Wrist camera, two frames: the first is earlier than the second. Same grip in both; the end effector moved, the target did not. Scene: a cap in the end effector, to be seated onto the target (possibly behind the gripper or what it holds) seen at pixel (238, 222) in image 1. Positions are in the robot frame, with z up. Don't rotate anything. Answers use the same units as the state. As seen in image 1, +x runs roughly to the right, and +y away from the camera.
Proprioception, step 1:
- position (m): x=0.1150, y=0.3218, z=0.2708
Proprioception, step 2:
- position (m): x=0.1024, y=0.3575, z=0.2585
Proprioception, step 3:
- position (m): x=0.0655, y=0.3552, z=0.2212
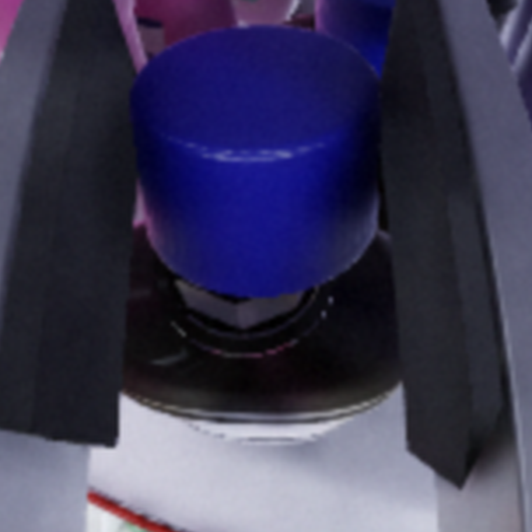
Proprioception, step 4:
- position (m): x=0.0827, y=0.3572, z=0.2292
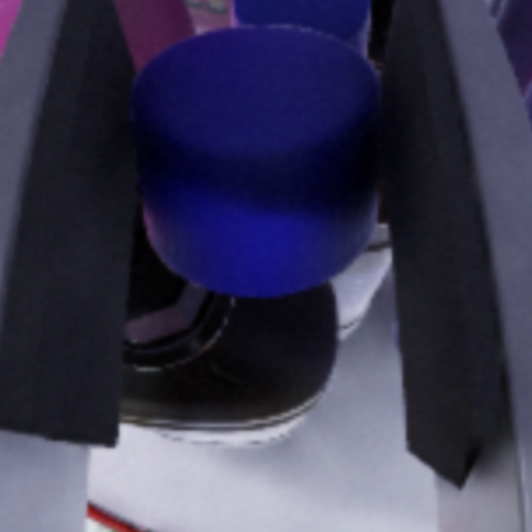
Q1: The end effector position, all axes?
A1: x=0.0827, y=0.3572, z=0.2292

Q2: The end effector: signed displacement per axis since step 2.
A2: x=-0.0197, y=-0.0003, z=-0.0293

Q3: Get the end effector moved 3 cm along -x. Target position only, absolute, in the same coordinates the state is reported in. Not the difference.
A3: x=0.0527, y=0.3572, z=0.2292
